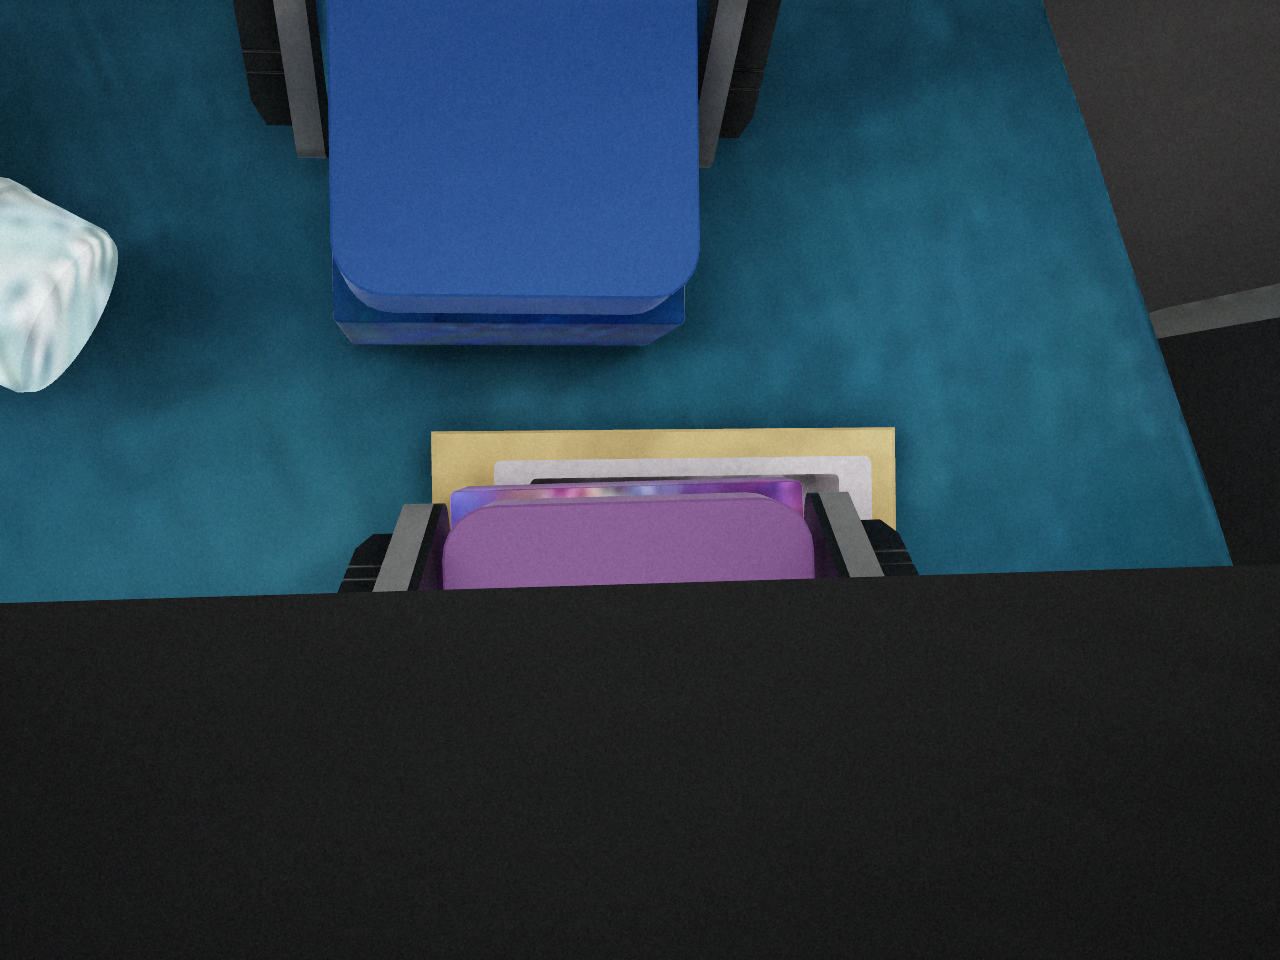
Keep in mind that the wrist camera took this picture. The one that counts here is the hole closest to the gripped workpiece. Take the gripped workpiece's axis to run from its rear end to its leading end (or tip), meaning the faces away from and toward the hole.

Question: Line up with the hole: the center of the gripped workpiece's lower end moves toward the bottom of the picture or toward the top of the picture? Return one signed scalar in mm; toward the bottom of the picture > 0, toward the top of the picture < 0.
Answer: 0
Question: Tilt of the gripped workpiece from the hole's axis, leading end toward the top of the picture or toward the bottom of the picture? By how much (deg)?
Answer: 1° up
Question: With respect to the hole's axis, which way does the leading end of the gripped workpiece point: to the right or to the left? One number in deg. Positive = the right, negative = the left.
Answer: 9
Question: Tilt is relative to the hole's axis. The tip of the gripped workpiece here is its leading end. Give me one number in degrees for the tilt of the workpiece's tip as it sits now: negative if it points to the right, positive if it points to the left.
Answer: -9°
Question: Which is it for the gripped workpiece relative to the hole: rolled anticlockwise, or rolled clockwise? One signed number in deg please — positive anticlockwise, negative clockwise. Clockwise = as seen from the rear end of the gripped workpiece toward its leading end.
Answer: 1
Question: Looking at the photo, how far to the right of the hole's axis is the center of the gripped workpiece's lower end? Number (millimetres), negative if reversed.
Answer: -14
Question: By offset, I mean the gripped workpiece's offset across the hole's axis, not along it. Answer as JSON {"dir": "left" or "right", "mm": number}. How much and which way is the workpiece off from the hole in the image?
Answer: {"dir": "left", "mm": 14}
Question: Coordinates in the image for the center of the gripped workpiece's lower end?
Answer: [628, 563]
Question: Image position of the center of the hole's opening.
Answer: [689, 557]
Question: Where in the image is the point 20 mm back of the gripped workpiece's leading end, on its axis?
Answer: [628, 574]
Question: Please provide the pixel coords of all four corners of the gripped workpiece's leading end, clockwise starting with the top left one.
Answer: [462, 486], [788, 476], [792, 639], [468, 649]
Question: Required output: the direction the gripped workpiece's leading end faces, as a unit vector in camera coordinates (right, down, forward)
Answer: [-0.01, -0.03, 1.00]
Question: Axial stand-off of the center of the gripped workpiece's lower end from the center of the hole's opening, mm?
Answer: Unclear from nearly end-on: about 0 to 24 mm. A look from the side would settle it.
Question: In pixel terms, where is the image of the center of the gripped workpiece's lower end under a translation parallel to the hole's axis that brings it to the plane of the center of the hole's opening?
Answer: [622, 559]
